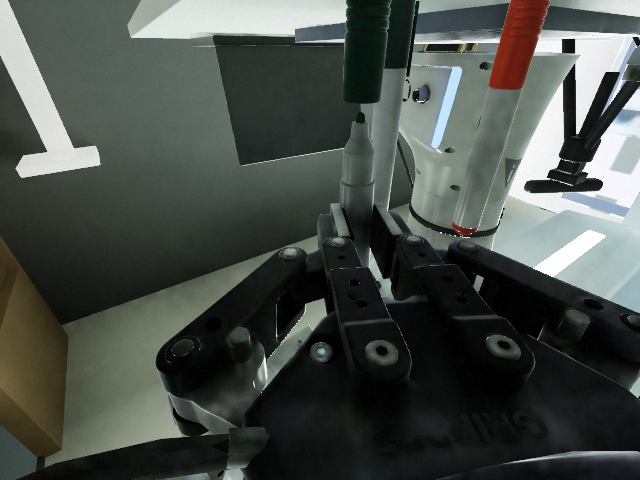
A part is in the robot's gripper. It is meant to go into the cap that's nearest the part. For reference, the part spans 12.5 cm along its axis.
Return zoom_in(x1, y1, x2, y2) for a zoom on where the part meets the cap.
zoom_in(320, 70, 420, 170)
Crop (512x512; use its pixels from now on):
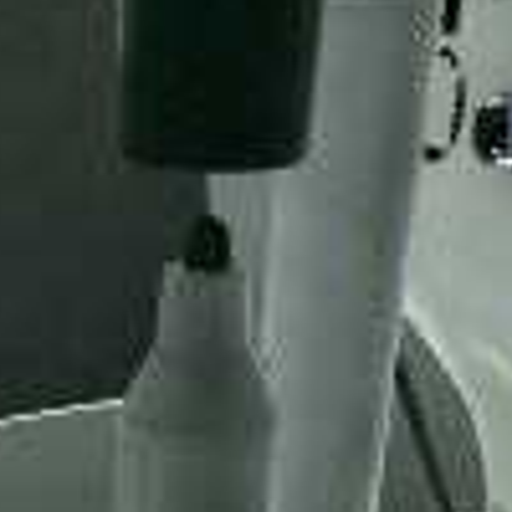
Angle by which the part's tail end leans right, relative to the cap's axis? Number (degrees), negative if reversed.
1
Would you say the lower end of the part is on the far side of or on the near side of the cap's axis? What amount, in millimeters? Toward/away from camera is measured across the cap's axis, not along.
Unclear from this view: somewhere between 12.0 mm to the near side and 0.0 mm. I'd look again from closer, or from another side.
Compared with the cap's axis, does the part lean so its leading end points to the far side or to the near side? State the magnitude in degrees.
0°
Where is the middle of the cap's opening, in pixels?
[211, 156]
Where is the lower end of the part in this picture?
[208, 217]
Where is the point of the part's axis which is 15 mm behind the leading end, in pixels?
[200, 401]
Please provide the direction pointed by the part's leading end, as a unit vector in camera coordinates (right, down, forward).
[-0.02, -0.84, -0.53]
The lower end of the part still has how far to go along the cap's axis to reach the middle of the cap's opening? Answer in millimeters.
4.2 mm
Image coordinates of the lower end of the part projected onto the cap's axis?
[208, 212]
